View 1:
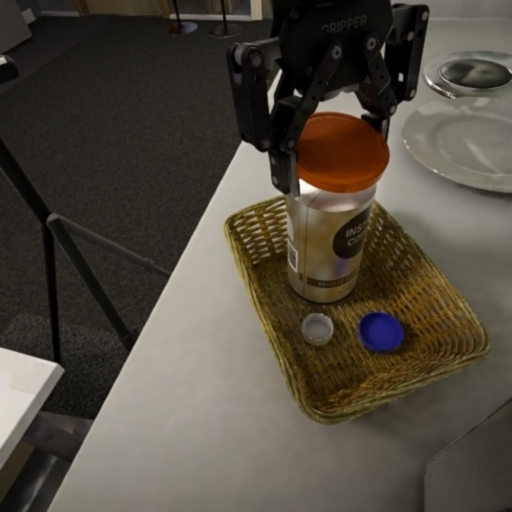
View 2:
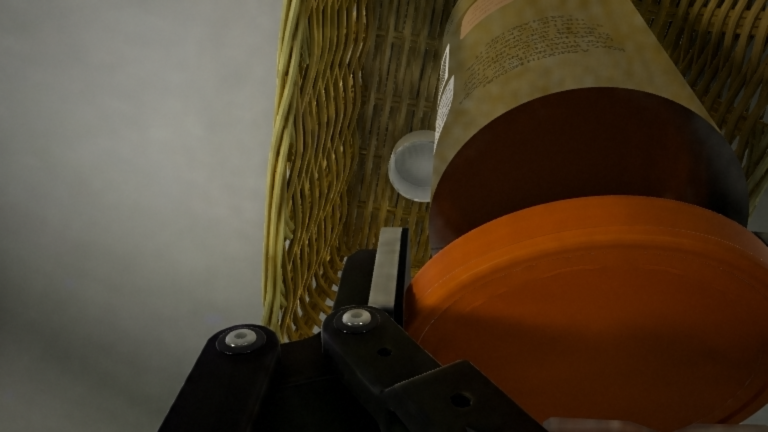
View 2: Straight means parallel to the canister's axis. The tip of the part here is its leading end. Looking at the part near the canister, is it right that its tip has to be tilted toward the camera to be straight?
No

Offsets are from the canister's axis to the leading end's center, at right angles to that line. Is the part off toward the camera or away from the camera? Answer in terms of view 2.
away from the camera

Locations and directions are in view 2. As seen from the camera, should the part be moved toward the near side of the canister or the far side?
near

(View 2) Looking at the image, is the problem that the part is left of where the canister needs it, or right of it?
It's left of it.

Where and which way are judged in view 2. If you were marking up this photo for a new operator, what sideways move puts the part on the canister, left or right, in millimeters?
Right, 4.9 mm
